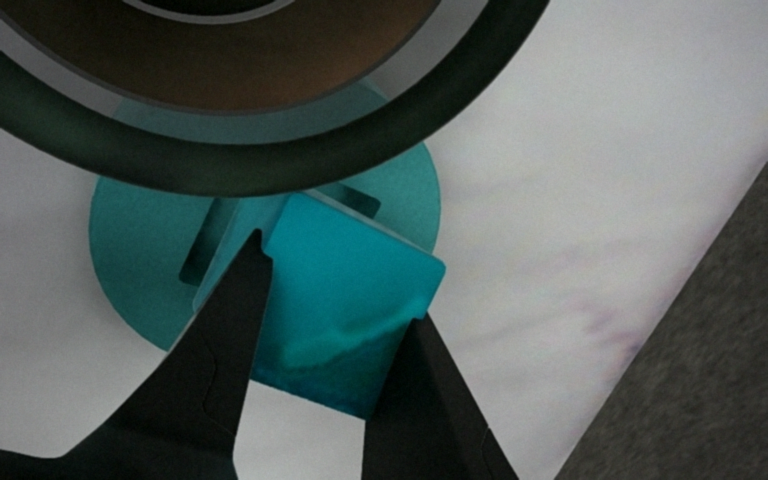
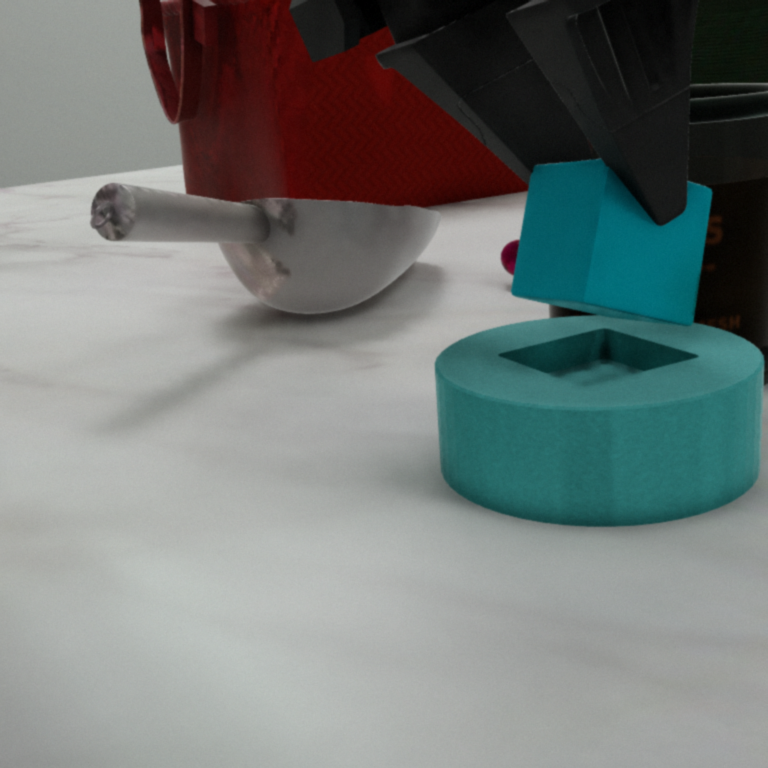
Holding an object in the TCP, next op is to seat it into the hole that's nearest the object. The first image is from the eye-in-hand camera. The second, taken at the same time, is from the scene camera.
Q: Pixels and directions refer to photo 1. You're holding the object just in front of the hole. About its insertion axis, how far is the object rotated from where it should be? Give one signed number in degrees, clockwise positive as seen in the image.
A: +4°

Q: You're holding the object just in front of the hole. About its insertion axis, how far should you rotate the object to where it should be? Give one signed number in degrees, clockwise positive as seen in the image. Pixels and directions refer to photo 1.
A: -4°

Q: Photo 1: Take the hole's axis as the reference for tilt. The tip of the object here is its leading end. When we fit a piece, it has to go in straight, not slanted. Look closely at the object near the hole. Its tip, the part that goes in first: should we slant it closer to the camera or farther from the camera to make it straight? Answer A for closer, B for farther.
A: A

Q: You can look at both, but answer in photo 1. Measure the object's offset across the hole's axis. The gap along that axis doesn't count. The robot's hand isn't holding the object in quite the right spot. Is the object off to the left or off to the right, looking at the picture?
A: It's off to the right.

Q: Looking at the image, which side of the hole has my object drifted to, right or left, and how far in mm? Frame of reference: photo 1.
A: Right, 1 mm

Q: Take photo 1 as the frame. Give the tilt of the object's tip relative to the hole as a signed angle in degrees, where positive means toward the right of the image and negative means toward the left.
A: -9°

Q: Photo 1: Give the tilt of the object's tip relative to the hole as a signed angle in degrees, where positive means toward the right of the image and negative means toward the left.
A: -9°

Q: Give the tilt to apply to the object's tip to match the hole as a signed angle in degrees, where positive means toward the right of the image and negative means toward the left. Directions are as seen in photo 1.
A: +9°

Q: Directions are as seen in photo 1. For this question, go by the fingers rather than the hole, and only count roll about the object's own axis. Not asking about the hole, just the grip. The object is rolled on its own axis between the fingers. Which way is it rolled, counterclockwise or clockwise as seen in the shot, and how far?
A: Clockwise, 2°
